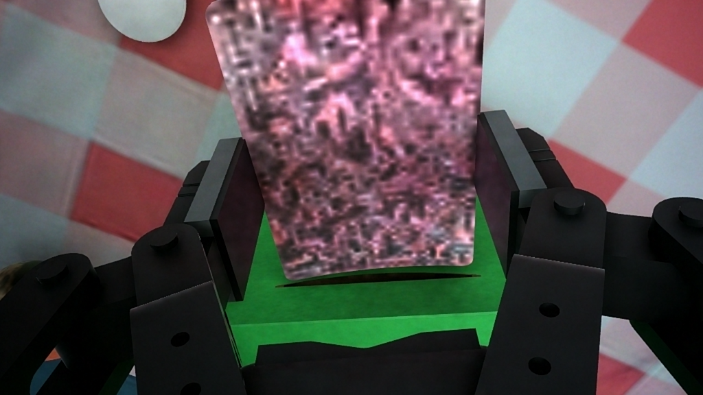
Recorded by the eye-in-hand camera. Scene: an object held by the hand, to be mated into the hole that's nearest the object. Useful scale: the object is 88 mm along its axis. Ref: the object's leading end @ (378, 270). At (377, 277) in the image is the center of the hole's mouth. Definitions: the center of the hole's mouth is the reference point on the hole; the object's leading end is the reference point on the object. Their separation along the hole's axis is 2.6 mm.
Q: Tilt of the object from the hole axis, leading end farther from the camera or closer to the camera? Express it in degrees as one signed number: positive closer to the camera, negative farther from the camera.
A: -13
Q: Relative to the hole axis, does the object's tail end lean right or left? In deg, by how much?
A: 3° left
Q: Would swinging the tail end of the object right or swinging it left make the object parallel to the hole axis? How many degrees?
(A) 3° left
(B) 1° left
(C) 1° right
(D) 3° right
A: D
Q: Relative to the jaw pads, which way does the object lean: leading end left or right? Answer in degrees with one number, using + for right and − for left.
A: 0
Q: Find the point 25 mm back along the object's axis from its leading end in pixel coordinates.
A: (370, 211)
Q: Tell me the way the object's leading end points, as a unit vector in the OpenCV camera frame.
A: [0.12, 0.74, 0.66]
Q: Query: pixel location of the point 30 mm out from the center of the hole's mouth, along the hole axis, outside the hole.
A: (371, 192)
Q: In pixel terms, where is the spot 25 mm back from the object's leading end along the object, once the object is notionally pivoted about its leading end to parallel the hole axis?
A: (374, 199)
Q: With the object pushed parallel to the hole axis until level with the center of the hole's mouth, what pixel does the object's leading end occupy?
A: (378, 277)
